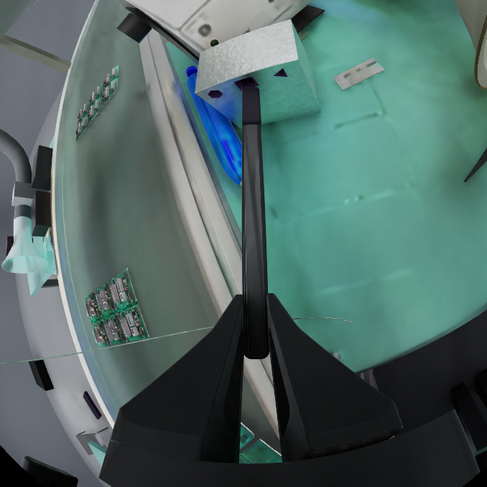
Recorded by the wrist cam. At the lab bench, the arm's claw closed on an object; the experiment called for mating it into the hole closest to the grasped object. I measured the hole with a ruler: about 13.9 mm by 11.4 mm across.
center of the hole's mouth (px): (246, 83)
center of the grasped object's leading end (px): (250, 91)
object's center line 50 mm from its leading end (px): (252, 141)
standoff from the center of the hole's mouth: 4 mm
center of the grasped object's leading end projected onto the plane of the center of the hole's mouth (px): (250, 87)
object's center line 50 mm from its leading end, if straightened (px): (251, 151)

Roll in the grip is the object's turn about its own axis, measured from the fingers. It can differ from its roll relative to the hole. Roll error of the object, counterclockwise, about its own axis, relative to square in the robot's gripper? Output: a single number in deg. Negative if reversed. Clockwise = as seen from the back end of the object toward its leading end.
0

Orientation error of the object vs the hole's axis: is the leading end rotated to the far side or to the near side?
far side

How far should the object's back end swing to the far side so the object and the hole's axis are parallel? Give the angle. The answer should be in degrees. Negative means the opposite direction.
14

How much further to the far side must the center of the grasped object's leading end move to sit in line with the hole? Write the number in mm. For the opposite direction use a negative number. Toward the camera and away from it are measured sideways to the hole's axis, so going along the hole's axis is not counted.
-5

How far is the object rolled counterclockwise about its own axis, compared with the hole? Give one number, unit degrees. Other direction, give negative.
-25
